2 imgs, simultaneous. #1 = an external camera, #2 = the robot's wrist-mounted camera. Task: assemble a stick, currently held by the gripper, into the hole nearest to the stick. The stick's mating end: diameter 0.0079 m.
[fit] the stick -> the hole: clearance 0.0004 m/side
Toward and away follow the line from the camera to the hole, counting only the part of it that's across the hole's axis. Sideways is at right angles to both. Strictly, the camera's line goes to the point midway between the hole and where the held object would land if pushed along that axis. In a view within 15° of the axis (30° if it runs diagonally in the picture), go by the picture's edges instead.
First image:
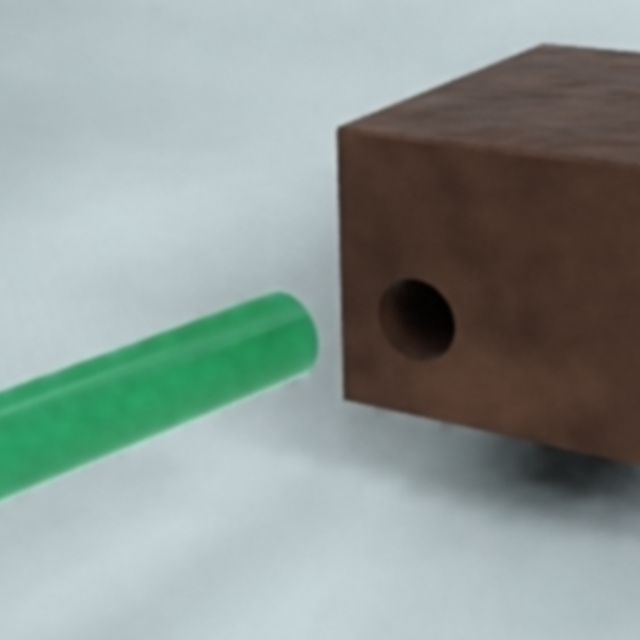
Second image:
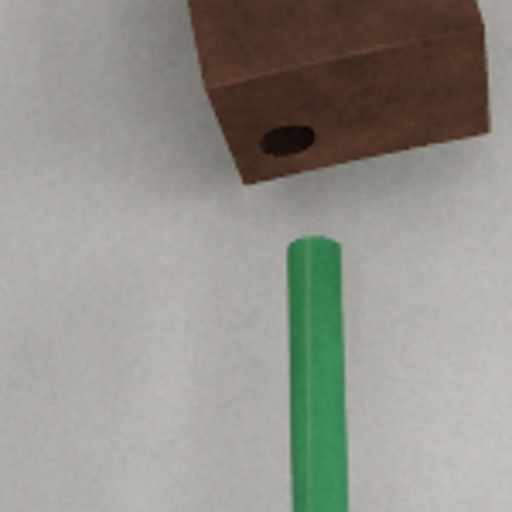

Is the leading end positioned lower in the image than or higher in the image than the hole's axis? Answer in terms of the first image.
higher

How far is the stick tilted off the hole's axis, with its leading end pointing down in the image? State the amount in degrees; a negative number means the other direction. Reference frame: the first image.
6

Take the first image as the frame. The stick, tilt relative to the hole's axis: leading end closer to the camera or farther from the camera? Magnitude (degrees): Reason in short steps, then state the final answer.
If it were straight, the stick would be seen about 39° from end-on
It's seen about 47° from end-on
Its back end leans 47 - 39 = 8° farther from the camera, so its leading end points closer to the camera
Final answer: 8 deg closer

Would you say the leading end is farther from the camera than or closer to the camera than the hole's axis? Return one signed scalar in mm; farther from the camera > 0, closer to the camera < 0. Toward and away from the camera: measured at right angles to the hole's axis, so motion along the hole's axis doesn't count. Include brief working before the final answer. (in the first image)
The first image: leading end at (284, 334), hole at (416, 320)
The second image: leading end at (314, 249), hole at (287, 140)
Let g be the gap along the axis, d the offset away from the first image's camera, and s the offset downward in the first image
s ≈ -4.9 mm
In the first image it looks 10.4 mm out along the axis: 0.58 g + 0.81 d + 0.02 s = 10.4
In the second image it looks 16.3 mm out along the axis: 0.83 g + 0.34 d + 0.44 s = 16.3
Solving: g = 24.0 mm, d = -4.2 mm
Final answer: -4.2
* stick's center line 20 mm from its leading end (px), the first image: (114, 401)
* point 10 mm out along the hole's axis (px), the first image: (363, 352)
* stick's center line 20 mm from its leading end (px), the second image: (317, 374)
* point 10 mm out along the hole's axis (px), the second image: (299, 192)
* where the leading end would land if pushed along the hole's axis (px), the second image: (285, 117)
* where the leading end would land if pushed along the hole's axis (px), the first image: (422, 258)

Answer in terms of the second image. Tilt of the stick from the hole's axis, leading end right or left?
right

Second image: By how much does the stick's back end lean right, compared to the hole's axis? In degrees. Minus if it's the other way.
-9
